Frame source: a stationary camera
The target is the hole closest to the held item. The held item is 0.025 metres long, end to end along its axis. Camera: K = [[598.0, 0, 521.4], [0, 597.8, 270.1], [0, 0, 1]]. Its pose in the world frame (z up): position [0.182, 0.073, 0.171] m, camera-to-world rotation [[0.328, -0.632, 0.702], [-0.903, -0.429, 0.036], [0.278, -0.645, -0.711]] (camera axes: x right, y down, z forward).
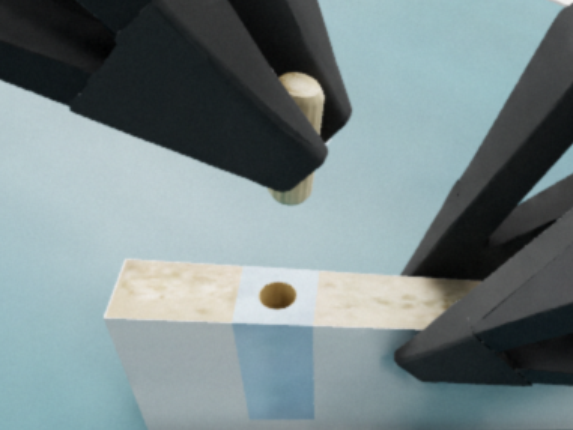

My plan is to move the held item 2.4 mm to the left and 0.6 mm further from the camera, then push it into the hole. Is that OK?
Not yet. Tilt the held item's top 3° to the left, pivoting on its leading end. Then make that move, and push it straight in.
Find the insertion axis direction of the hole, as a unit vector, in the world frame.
[0.00, 0.00, -1.00]
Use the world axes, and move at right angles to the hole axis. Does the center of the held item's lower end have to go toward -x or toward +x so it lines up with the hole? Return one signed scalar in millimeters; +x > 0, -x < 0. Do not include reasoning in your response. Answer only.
-0.8
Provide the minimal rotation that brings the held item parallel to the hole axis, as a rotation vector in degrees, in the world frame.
[-4, 0, 0]
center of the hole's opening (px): (277, 295)
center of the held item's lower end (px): (289, 193)
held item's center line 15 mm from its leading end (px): (295, 131)
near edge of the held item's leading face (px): (289, 208)
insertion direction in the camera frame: [-0.28, 0.65, 0.71]
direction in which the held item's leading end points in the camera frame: [-0.34, 0.62, 0.71]
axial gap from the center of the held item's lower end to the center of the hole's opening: 32.4 mm
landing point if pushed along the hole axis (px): (289, 297)
